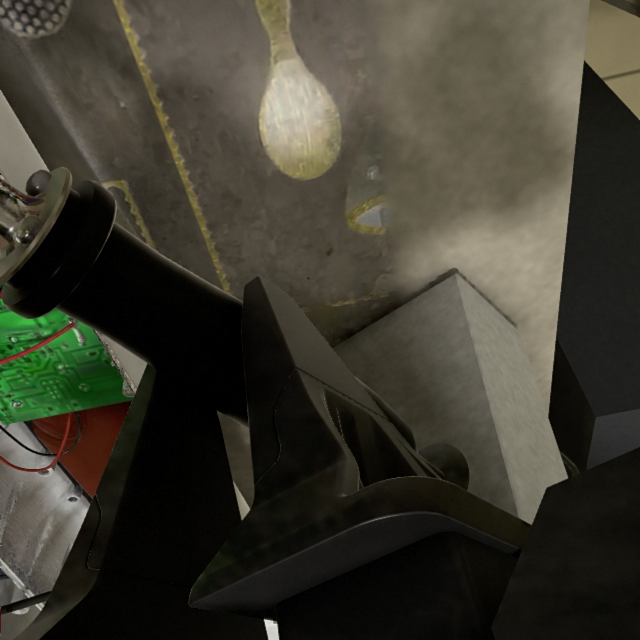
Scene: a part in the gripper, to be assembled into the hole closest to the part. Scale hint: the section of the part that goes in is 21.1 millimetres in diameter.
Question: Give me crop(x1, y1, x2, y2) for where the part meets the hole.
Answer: crop(340, 340, 640, 640)
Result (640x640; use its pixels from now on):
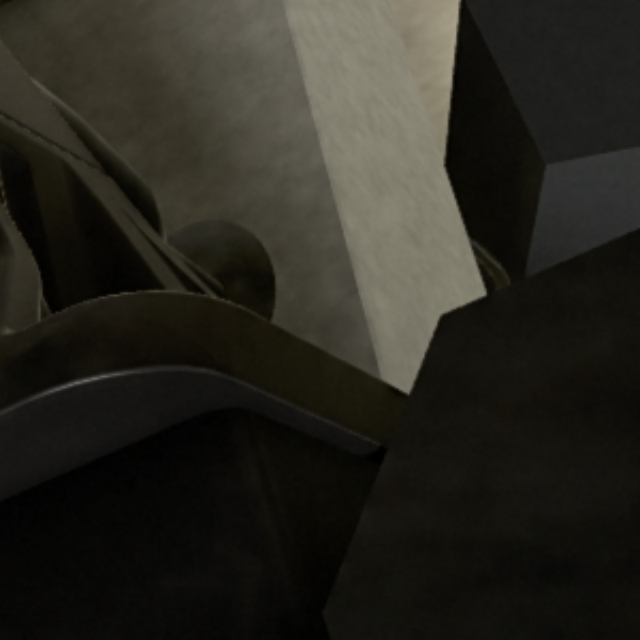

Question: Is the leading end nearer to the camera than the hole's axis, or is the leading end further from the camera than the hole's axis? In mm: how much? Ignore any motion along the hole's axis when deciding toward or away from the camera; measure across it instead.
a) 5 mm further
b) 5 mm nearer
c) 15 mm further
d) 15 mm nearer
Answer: d

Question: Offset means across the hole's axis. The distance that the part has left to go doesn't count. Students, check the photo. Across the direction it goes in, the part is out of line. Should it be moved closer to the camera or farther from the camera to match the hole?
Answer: Farther
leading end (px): (203, 303)
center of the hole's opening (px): (199, 303)
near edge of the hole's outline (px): (263, 340)
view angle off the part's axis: 36.8°
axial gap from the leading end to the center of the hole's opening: 18 mm
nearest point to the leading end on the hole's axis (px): (128, 262)
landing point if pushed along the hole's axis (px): (274, 345)
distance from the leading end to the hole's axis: 15 mm
